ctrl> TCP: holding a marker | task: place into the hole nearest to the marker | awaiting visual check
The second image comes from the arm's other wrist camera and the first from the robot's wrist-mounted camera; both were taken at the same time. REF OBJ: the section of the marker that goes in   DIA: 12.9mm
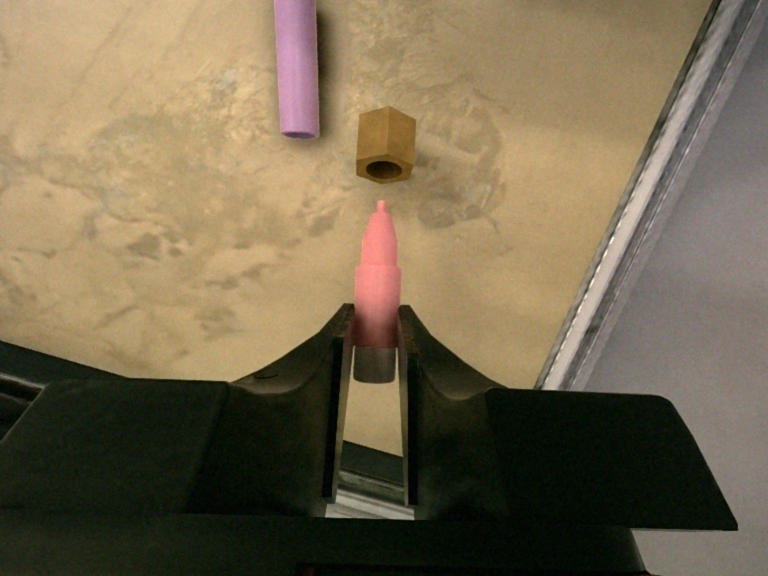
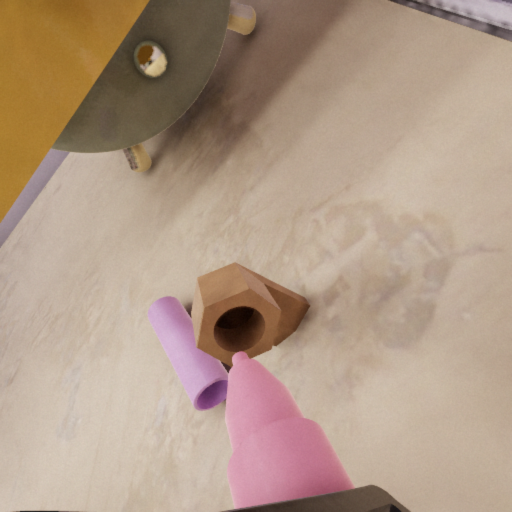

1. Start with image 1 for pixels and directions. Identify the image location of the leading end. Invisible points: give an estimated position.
(382, 200)

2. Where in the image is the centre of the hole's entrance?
(384, 170)

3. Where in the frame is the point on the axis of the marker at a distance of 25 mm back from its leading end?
(379, 255)

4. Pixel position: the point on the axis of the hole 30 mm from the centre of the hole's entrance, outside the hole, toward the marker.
(380, 232)

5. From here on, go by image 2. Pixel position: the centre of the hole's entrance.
(239, 329)

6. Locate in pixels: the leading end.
(238, 355)

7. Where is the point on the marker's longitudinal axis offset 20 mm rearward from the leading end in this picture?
(261, 413)

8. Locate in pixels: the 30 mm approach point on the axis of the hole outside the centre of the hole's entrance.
(266, 397)

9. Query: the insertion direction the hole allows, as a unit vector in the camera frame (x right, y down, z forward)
[-0.26, -0.35, 0.90]

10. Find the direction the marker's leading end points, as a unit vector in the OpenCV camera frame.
[-0.29, -0.36, 0.89]

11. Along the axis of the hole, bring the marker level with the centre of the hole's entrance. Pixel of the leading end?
(228, 323)

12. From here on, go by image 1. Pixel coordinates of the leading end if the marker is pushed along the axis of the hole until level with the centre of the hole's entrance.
(384, 165)

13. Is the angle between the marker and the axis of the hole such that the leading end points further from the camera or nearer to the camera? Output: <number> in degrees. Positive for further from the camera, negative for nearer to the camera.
-2

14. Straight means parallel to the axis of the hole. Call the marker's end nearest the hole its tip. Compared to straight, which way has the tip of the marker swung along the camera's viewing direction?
Toward the camera

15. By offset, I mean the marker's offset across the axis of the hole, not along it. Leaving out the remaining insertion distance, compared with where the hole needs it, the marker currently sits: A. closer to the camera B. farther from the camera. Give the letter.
A
